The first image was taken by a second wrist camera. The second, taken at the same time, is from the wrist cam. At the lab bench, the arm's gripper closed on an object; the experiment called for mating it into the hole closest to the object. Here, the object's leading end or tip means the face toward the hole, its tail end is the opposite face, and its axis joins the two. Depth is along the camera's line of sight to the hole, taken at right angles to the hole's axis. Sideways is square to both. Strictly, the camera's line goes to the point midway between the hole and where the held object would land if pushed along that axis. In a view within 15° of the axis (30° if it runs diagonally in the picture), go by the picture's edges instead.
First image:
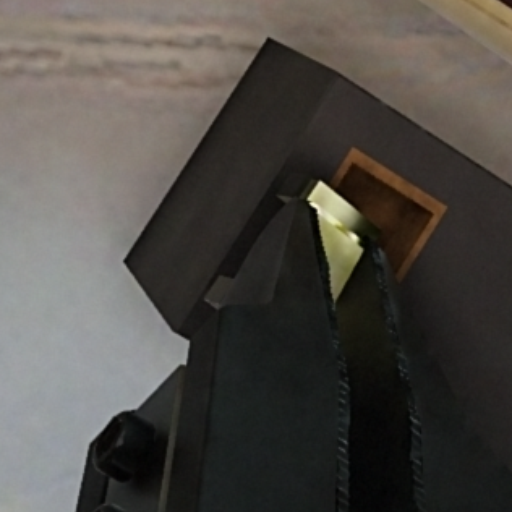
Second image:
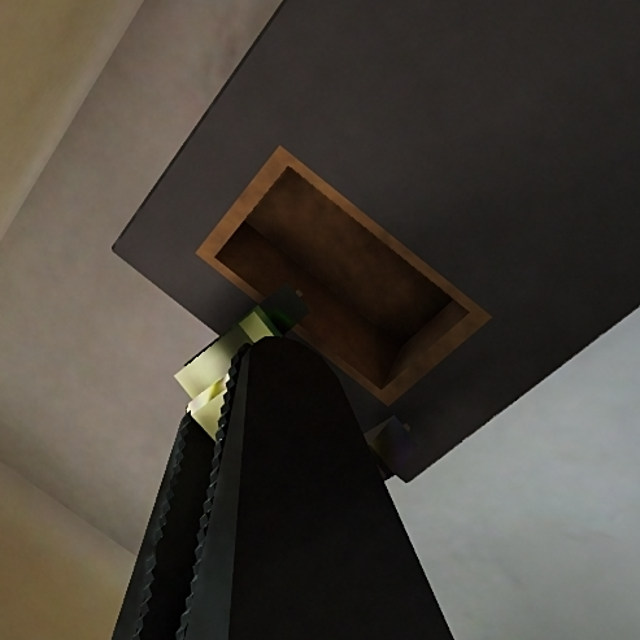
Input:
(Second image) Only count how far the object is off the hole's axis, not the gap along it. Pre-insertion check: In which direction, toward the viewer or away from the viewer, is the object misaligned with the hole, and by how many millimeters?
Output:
Away from the viewer, 8.5 mm
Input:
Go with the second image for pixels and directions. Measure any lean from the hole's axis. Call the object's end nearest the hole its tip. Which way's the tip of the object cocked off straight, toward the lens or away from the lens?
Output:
Away
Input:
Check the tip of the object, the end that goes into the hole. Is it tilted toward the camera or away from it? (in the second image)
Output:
Away from it
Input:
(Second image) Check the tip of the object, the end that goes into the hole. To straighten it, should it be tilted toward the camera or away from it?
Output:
Toward the camera
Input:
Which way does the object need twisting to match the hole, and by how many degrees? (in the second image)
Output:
Counterclockwise, 7°
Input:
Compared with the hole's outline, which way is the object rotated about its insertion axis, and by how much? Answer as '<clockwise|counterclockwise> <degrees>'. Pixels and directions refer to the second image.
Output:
clockwise 7
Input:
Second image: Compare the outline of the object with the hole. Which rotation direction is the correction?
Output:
Counterclockwise
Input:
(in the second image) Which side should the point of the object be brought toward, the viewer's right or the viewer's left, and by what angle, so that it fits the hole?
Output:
The viewer's left, 11°
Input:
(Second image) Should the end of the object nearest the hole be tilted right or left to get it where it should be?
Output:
left
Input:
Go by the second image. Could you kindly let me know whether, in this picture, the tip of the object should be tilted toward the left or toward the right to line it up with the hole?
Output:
The tip should be tilted toward the left.
